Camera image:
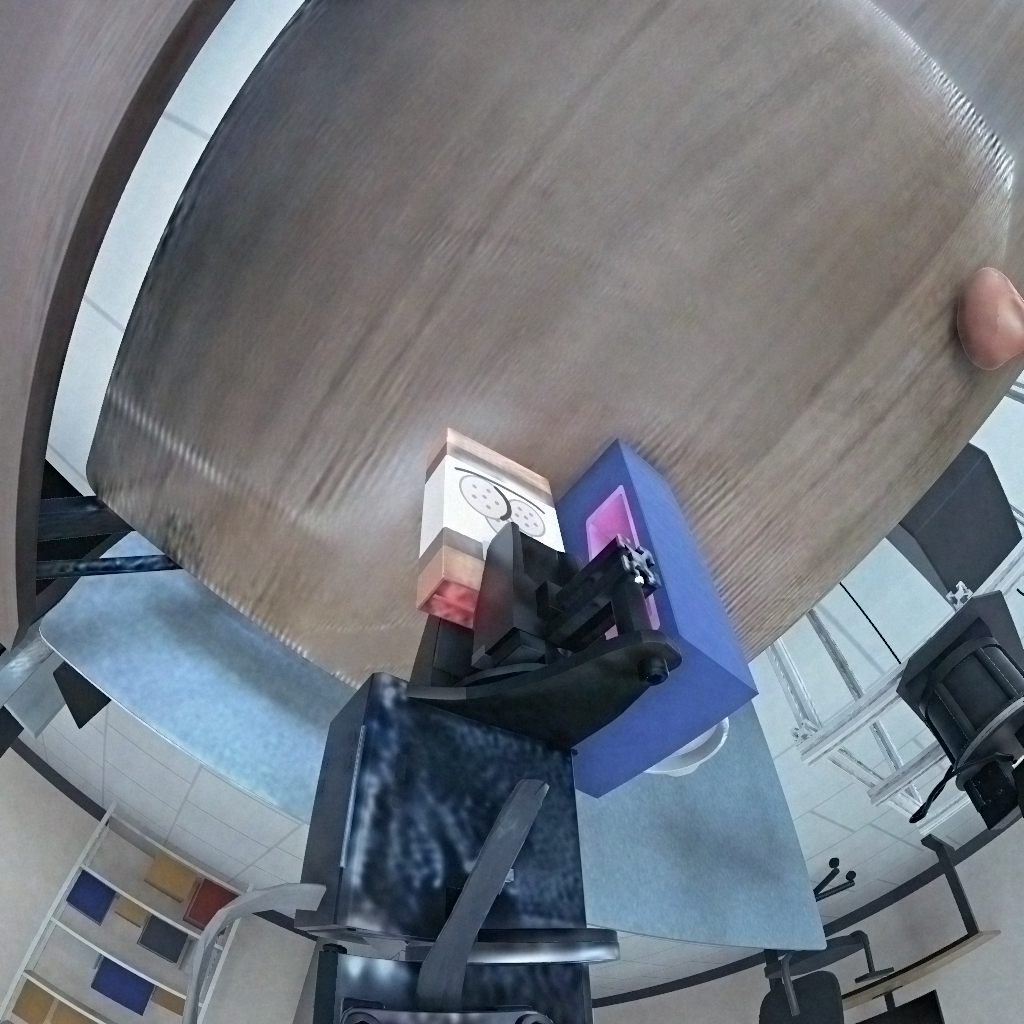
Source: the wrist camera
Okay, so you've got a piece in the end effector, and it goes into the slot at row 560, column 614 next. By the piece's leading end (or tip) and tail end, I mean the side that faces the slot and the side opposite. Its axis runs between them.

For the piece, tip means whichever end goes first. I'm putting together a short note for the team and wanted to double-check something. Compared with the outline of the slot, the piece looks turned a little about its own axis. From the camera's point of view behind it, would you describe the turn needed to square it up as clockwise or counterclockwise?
Counterclockwise
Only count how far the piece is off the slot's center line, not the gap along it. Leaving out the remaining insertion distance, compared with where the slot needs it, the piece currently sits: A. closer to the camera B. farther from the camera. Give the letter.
B
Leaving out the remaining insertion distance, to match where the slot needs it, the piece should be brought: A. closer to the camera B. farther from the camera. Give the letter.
A
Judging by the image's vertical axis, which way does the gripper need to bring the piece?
Up
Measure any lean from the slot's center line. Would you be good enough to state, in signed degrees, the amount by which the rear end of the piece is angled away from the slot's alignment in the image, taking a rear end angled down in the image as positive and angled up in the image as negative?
+10°
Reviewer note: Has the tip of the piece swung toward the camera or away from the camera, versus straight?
The tip has swung 13° away from the camera.
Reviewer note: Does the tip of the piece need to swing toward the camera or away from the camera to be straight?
The tip needs to swing 13° toward the camera.
